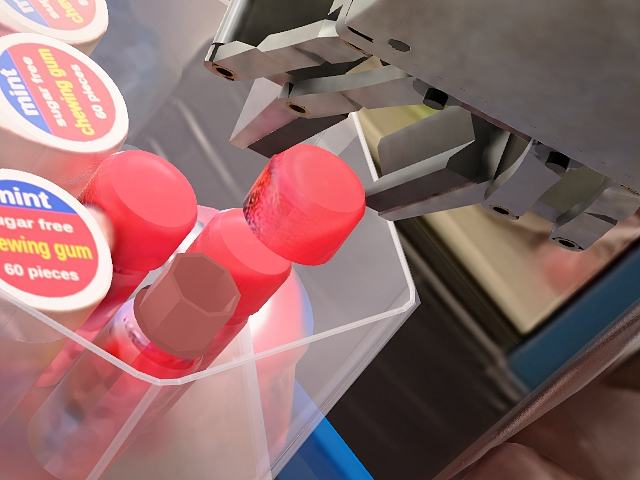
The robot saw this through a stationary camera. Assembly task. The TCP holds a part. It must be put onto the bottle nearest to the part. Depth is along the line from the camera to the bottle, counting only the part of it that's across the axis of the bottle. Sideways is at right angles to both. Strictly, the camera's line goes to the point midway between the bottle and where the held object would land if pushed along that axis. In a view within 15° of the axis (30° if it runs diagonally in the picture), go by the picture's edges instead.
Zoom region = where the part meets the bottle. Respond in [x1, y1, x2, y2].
[70, 150, 330, 410]
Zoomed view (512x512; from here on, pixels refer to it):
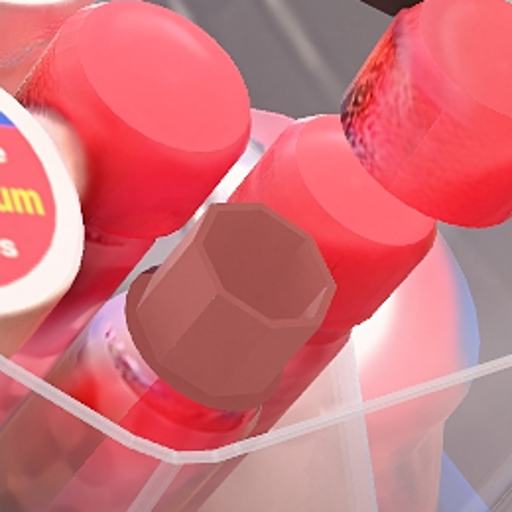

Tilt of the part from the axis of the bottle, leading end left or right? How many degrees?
right, 4°
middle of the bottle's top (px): (266, 264)
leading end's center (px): (431, 150)
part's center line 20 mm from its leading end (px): (502, 51)
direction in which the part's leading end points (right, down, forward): [-0.49, 0.66, 0.57]

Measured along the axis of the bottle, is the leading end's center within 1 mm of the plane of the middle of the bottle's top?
no
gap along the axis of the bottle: 32.1 mm
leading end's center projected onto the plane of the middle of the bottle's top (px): (313, 286)
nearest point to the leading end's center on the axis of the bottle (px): (382, 126)
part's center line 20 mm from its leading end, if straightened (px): (510, 59)
